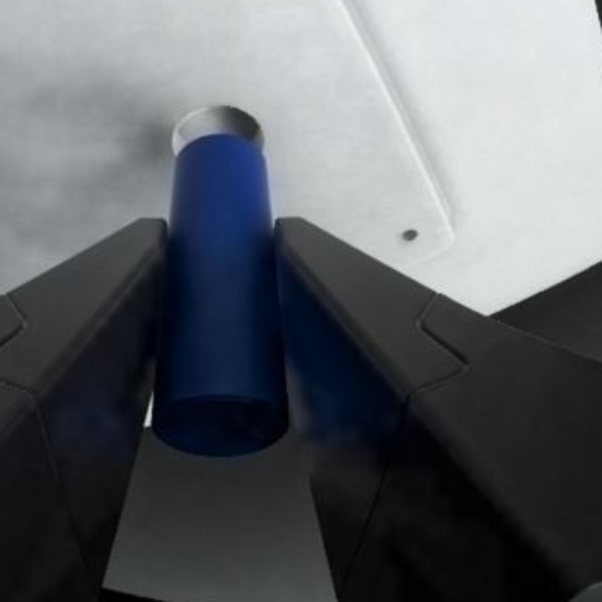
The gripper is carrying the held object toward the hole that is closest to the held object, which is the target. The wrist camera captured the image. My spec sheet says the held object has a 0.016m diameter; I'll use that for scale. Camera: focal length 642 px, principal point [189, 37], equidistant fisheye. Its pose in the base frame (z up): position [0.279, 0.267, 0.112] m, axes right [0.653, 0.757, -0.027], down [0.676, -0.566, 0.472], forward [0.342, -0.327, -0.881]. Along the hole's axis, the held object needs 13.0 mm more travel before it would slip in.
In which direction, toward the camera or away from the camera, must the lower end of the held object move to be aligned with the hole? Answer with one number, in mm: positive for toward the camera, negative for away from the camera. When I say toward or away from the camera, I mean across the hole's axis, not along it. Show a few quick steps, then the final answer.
Leading end at [220, 169], hole at [218, 143]
Gap along the axis ≈ 13.0 mm
Pushed straight in, it lands at [219, 125]
Its miss has a component of 18.3 px toward the camera
Scale that way ≈ 4.23 px/mm
Offset = 18.3 / 4.23 = 4.3 mm
So: -4.3
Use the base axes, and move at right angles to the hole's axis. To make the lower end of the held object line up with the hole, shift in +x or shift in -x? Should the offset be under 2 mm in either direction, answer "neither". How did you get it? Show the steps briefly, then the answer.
Move right ≈ -0.3 mm, along [0.62, 0.78, 0.00]
Move away from the camera ≈ 4.3 mm, along [0.78, -0.62, 0.00]
x: -0.3 × 0.62 + 4.3 × 0.78 = 3.2 mm
So: +x
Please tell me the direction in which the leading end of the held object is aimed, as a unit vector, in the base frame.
[0.01, 0.00, -1.00]
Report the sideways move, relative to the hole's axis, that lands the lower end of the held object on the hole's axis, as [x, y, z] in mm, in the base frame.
[3.2, -2.9, 0.0]
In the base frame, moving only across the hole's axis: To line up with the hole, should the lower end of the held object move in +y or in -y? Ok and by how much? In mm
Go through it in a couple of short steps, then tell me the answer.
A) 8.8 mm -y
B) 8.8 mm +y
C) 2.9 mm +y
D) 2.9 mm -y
Move right ≈ -0.3 mm, along [0.62, 0.78, 0.00]
Move away from the camera ≈ 4.3 mm, along [0.78, -0.62, 0.00]
y: -0.3 × 0.78 + 4.3 × -0.62 = -2.9 mm
So: D
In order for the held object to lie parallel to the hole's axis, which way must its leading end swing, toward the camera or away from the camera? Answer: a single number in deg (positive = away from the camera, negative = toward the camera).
-1
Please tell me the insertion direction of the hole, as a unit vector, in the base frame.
[0.00, 0.00, -1.00]
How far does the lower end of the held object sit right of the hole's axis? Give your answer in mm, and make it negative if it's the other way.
0.3
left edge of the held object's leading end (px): [173, 170]
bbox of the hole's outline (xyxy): [173, 106, 262, 177]
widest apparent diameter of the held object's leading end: 94 px
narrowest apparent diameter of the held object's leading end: 72 px
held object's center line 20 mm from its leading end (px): [220, 255]
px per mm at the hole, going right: 5.2
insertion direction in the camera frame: [0.03, -0.47, 0.88]
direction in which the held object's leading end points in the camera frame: [0.03, -0.46, 0.89]
